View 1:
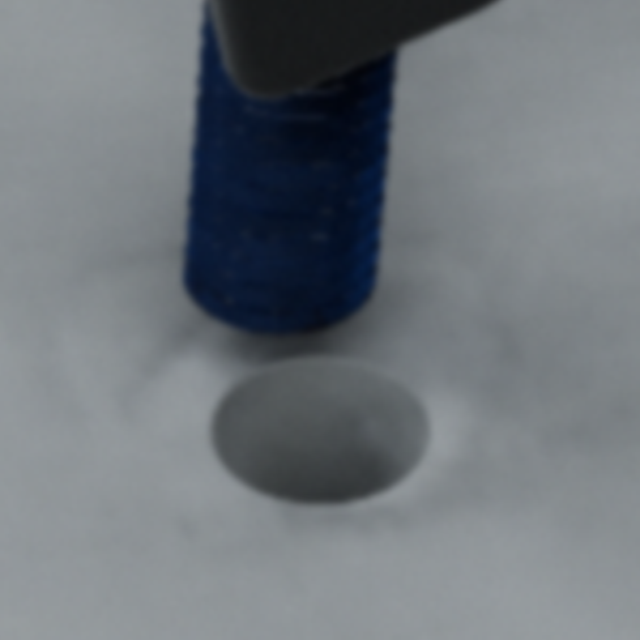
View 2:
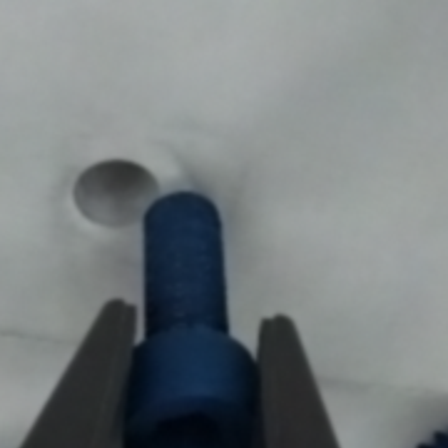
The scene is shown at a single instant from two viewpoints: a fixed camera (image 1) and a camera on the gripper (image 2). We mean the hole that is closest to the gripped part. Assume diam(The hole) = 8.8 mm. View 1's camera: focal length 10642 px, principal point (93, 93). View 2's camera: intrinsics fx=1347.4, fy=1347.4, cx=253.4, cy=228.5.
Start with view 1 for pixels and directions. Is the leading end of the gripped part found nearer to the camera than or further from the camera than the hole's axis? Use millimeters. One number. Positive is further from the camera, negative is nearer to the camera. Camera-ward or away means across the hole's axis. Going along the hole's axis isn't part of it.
6.7
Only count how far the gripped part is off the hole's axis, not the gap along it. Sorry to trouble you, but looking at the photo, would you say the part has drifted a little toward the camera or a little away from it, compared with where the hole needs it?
away
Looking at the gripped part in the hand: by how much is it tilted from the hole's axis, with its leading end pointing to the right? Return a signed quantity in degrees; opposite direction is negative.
-4
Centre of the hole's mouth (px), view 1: (320, 428)
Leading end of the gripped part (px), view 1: (279, 277)
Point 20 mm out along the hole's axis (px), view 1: (321, 61)
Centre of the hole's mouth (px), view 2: (117, 195)
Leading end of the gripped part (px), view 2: (182, 220)
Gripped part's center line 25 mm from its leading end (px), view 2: (190, 411)
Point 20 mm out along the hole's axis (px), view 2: (113, 329)
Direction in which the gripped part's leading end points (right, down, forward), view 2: [-0.07, -0.69, 0.72]
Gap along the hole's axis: 2.4 mm
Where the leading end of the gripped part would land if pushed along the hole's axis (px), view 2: (181, 206)
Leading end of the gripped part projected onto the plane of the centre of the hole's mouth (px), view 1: (279, 320)
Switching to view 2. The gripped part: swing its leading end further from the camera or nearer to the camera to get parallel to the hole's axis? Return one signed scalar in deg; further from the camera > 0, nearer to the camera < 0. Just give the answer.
4
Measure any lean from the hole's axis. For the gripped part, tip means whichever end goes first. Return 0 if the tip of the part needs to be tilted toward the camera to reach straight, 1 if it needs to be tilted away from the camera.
1
